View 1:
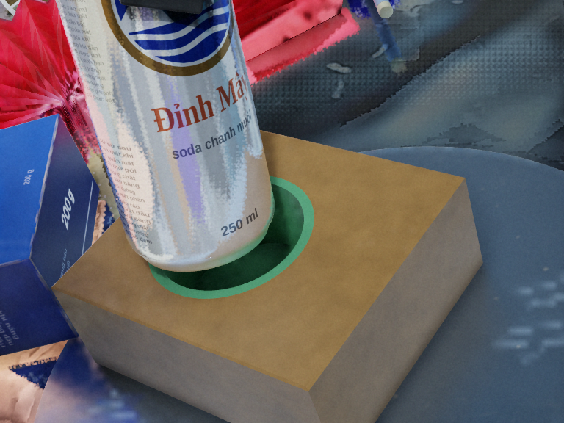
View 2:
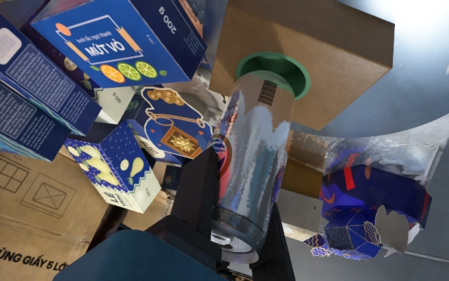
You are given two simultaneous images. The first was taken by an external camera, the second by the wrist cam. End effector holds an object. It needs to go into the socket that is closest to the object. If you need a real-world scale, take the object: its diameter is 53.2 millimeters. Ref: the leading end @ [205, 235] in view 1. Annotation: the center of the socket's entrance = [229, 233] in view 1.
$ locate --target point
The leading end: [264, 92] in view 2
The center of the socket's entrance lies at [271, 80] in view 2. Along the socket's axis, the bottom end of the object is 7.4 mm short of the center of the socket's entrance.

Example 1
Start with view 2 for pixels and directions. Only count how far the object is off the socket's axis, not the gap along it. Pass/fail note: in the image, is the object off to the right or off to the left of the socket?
Off to the left

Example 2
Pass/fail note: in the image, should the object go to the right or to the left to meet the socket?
To the right

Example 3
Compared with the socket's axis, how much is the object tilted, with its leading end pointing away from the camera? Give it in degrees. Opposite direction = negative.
12.1

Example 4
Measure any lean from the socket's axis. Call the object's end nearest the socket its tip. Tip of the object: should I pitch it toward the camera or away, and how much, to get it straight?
Toward, 12.1°

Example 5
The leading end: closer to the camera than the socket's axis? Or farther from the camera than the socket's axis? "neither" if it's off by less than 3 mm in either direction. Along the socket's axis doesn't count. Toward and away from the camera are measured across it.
Farther

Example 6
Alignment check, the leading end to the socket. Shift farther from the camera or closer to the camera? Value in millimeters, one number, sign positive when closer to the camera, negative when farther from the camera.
9.0
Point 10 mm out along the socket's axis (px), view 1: [221, 213]
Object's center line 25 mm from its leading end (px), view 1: [189, 174]
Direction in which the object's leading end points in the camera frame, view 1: [0.18, 0.85, 0.50]
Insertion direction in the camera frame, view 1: [0.27, 0.72, 0.64]
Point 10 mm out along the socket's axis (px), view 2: [269, 89]
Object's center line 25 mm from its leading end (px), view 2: [258, 112]
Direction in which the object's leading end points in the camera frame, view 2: [0.29, -0.74, 0.60]
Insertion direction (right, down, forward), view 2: [0.30, -0.86, 0.42]
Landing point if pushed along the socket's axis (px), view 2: [266, 85]
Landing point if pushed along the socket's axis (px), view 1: [211, 249]
